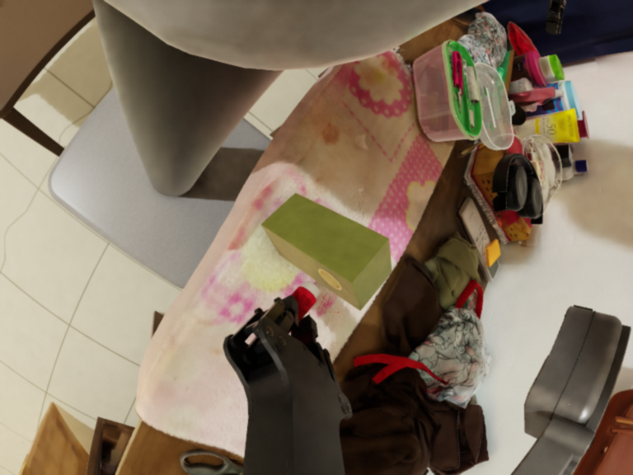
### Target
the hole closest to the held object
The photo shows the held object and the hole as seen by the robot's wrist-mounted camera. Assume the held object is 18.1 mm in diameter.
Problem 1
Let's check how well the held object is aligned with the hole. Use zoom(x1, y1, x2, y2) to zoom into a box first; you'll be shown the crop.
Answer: zoom(270, 240, 370, 340)
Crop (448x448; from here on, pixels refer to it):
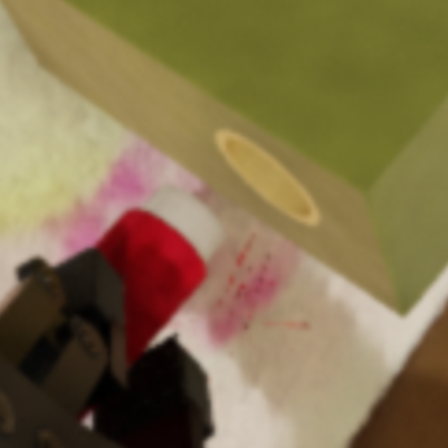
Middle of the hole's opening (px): (267, 178)
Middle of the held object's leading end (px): (193, 213)
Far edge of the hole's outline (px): (257, 188)
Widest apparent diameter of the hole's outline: 113 px
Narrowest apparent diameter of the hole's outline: 29 px
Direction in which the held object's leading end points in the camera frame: [0.61, -0.64, 0.47]
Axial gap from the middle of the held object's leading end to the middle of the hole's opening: 10.5 mm
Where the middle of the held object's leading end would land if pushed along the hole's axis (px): (232, 170)
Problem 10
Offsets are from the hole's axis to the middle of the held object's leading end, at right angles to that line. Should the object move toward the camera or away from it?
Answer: toward
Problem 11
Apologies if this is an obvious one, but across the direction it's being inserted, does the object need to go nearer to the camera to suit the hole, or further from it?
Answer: nearer
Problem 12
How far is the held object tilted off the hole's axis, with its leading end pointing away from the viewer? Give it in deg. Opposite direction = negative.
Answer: 9
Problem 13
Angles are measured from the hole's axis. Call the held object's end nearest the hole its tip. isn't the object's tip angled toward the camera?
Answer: no
